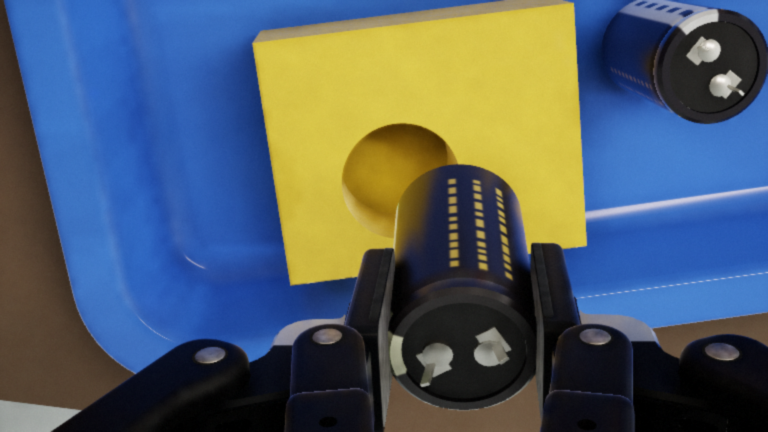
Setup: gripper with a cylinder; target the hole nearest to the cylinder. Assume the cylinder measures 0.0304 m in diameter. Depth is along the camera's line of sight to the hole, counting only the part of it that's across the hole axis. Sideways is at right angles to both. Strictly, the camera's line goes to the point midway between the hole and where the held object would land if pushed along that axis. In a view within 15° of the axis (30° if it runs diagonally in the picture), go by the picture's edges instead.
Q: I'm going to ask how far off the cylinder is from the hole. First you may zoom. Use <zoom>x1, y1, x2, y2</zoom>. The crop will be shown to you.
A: <zoom>240, 40, 620, 420</zoom>
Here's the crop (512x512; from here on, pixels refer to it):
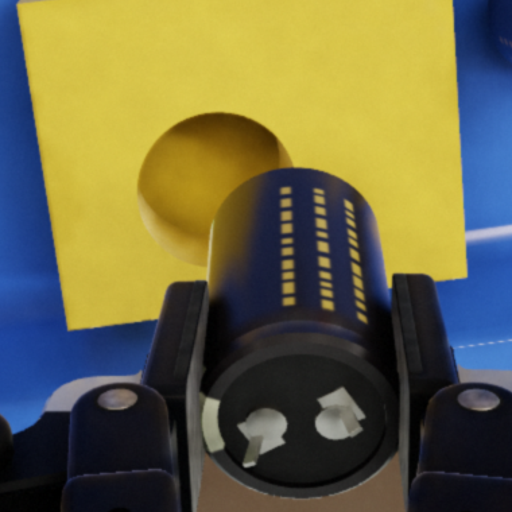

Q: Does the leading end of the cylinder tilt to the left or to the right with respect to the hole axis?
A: Right

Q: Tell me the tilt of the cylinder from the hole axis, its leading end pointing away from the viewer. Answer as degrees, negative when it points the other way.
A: -10.0

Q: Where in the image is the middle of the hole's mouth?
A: (217, 191)

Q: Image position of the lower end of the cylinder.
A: (294, 240)

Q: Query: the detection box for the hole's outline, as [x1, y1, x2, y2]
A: [137, 112, 296, 267]

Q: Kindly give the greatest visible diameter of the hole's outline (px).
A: 160 px

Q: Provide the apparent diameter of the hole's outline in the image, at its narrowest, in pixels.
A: 154 px

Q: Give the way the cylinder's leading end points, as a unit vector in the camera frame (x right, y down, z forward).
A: [0.05, -0.50, 0.86]

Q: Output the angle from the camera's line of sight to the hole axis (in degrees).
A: 15.3°

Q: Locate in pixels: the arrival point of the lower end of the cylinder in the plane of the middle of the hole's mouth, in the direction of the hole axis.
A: (265, 185)

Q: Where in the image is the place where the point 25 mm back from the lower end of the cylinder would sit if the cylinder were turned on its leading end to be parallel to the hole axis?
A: (317, 284)
